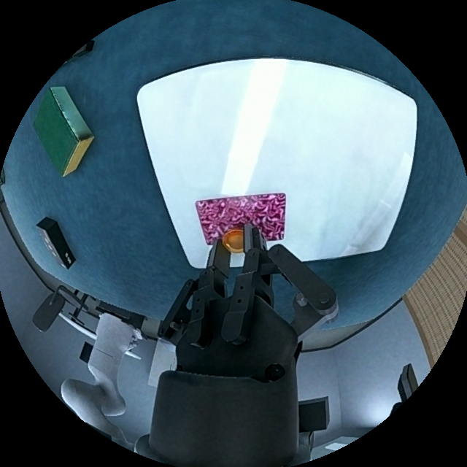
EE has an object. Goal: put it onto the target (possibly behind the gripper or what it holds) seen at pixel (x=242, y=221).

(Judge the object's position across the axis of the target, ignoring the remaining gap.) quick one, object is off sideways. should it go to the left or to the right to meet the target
to the right
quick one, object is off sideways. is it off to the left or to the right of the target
to the left
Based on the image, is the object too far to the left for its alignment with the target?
Yes
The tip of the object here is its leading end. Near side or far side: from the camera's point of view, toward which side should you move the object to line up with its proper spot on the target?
Near side
